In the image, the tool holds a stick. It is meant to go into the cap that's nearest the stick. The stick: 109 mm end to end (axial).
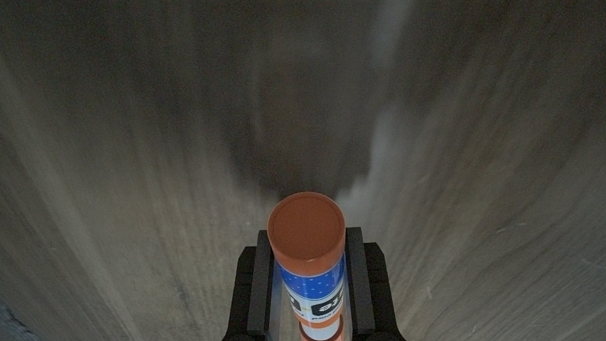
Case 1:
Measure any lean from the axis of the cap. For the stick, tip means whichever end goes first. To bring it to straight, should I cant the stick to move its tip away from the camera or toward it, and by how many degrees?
Tip toward the camera, 10°
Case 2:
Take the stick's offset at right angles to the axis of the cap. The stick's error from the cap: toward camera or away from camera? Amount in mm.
Toward camera, 1.8 mm.
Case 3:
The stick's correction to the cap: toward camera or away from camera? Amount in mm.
Away from camera, 1.8 mm.
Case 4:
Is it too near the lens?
Yes
